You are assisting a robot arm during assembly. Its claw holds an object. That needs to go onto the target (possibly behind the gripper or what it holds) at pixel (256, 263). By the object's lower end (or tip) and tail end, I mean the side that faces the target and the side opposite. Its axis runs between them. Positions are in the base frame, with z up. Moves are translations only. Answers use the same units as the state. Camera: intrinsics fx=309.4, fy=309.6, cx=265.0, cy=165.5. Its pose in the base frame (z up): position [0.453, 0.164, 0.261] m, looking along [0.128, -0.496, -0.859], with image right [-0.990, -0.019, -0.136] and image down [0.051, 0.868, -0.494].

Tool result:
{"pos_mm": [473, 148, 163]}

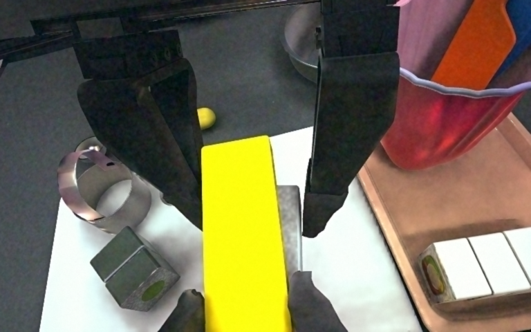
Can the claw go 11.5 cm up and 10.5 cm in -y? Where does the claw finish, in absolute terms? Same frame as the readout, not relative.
[473, 43, 278]
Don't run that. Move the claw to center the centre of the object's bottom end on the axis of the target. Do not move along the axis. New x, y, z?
[474, 148, 163]
